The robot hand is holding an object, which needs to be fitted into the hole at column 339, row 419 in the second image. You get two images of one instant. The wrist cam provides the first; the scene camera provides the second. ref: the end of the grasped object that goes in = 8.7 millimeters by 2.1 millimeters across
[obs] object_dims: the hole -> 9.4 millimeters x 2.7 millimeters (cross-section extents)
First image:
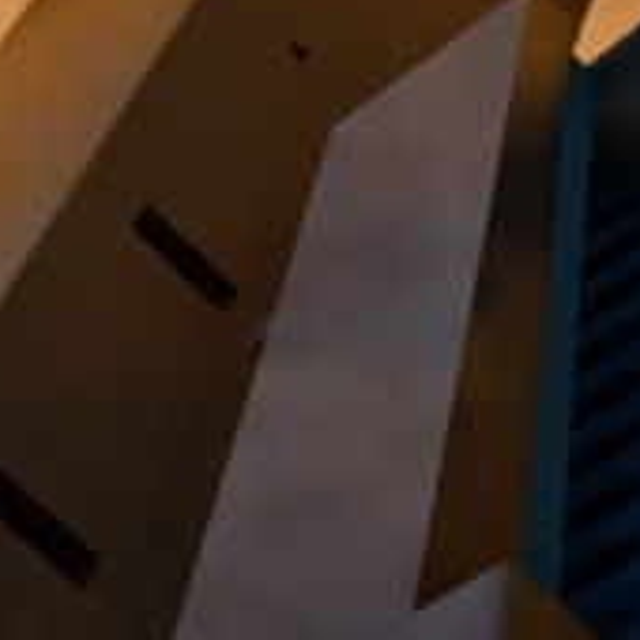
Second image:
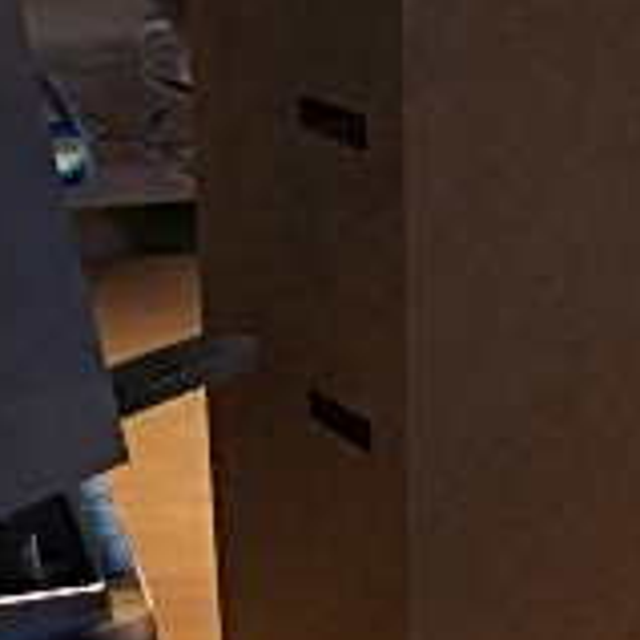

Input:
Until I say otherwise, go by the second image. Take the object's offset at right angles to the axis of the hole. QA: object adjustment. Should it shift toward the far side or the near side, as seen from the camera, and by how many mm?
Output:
Near side, 4.7 mm
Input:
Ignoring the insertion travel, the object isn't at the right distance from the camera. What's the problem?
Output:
It's too far from the camera.
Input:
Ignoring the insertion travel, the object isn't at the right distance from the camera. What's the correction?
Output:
Bring it closer to the camera.
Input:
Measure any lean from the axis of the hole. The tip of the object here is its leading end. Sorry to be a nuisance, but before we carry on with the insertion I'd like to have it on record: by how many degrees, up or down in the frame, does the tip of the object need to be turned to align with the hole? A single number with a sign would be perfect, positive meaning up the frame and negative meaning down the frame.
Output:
-6°
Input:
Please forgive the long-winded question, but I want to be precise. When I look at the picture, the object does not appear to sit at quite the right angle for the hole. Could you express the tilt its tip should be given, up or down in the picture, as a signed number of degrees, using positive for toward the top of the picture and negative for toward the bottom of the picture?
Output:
-6°
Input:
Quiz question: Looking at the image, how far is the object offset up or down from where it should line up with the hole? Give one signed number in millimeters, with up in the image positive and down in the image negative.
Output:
+8.0 mm
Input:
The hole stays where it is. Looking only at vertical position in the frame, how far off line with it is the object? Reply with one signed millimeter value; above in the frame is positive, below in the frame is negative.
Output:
+8.0 mm
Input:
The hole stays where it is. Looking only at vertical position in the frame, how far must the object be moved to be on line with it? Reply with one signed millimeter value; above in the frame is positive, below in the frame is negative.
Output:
-8.0 mm
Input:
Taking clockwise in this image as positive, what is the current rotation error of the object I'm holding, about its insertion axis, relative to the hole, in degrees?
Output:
-5°
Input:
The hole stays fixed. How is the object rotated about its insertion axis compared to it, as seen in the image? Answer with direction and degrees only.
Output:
counterclockwise 5 degrees
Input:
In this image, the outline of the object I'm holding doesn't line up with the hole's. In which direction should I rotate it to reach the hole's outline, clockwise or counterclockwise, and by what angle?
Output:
Clockwise, 5°.
